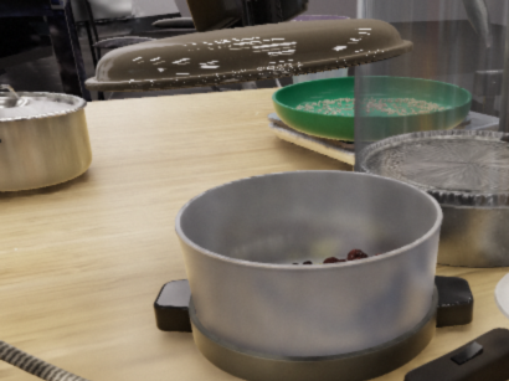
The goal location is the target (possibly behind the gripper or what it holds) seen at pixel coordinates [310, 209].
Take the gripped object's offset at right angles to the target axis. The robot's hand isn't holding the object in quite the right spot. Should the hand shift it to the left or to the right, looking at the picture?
It should shift it to the right.
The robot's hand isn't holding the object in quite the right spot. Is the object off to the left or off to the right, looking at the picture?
It's off to the left.
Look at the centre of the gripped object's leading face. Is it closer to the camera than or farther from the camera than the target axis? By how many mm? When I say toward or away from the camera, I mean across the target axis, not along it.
closer, 25 mm
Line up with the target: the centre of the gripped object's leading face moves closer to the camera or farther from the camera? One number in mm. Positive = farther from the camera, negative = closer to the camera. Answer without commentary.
25
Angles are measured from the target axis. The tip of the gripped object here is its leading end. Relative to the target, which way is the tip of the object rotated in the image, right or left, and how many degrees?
Right, 5 degrees
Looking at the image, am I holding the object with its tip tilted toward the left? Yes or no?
No
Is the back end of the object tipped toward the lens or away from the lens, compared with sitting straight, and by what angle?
Away from the lens, 5°
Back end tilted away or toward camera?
away
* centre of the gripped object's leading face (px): (256, 67)
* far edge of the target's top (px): (304, 169)
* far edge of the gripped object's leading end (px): (260, 57)
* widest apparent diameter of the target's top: 267 px
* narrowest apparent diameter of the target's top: 96 px
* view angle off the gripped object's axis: 86°
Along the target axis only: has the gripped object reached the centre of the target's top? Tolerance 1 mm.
no
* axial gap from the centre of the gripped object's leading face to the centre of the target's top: 68 mm
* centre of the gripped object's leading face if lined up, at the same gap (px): (301, 57)
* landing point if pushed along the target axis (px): (271, 232)
